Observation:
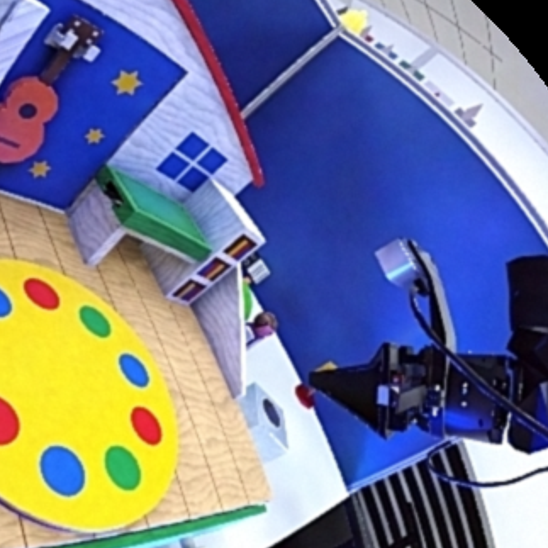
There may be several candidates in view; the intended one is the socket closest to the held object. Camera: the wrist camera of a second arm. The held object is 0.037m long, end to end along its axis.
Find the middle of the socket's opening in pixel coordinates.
(271, 412)
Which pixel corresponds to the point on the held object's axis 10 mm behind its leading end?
(312, 391)
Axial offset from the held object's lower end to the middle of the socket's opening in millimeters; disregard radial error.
33.3 mm
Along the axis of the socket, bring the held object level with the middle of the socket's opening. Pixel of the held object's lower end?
(271, 415)
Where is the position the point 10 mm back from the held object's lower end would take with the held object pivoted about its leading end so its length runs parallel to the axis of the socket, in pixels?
(313, 392)
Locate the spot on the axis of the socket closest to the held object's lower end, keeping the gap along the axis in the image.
(303, 395)
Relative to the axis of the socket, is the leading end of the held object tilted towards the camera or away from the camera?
Away
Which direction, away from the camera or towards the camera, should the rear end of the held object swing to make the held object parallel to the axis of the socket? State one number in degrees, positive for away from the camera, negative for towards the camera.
+9
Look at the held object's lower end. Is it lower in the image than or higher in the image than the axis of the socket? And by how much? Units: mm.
Lower, 1.9 mm
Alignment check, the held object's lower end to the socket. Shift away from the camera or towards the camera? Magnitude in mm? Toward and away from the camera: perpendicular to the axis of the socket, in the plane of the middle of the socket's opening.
Unclear from this view: somewhere between 1.0 mm towards and 17.0 mm away. A closer look or another angle would help.
